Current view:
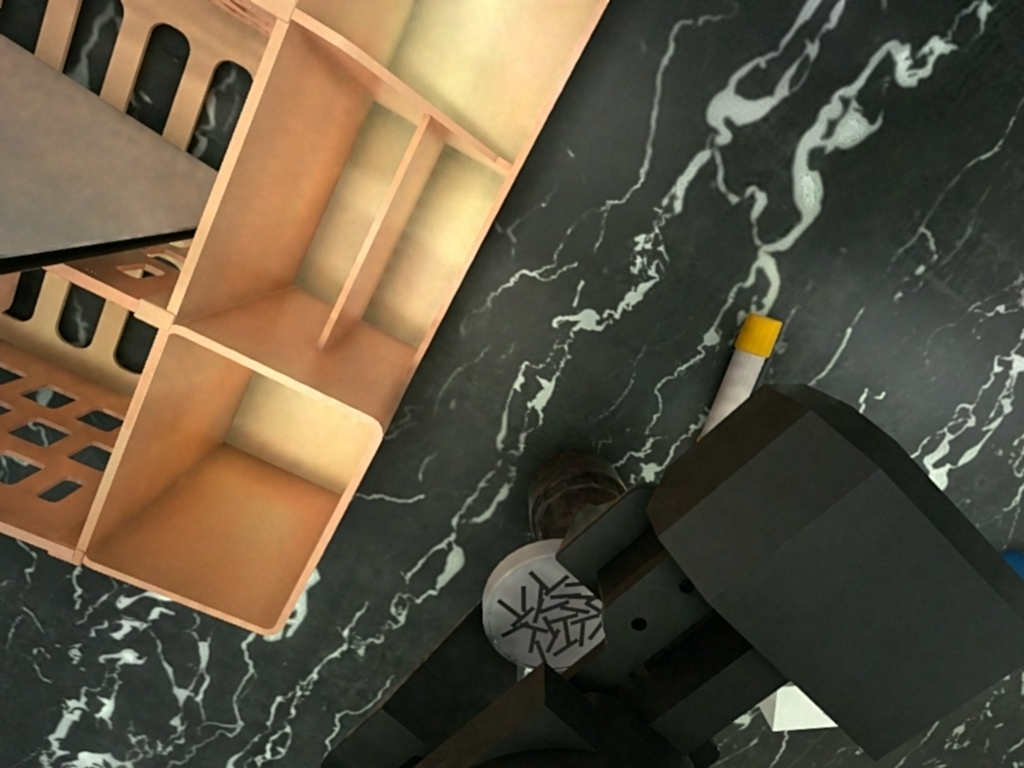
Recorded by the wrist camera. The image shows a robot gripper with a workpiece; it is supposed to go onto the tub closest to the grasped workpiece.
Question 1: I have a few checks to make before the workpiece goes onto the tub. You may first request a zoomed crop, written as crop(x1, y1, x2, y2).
crop(370, 400, 700, 730)
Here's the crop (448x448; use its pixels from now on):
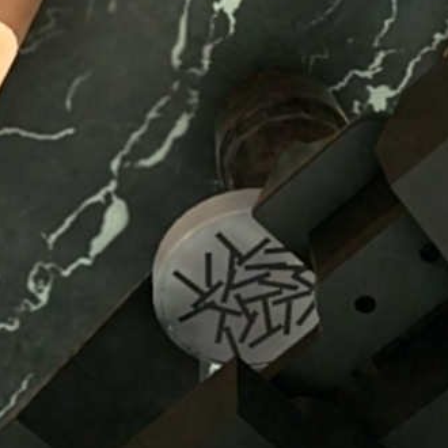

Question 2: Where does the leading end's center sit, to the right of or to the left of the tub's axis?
Left

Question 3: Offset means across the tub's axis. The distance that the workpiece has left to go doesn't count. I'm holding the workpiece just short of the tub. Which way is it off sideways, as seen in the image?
Left.

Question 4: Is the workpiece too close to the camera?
Yes.

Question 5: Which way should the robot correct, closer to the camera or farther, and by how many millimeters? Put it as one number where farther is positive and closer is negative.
+7.8 mm

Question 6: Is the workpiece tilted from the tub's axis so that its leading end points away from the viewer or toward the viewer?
Toward

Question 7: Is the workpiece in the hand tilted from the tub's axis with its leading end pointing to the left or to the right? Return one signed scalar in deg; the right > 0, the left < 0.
-1

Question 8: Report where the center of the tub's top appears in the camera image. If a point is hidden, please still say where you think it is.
(291, 173)

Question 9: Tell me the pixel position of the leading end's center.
(249, 269)

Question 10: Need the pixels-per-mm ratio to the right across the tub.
3.2

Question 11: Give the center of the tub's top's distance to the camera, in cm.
23.4 cm

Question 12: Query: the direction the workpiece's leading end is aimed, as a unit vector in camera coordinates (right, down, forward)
[-0.06, -0.34, 0.94]

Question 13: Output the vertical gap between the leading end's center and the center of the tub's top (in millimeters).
47.7 mm

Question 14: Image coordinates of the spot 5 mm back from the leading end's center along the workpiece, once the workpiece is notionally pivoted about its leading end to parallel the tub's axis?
(252, 283)

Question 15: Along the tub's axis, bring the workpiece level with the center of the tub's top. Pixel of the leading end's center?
(233, 164)
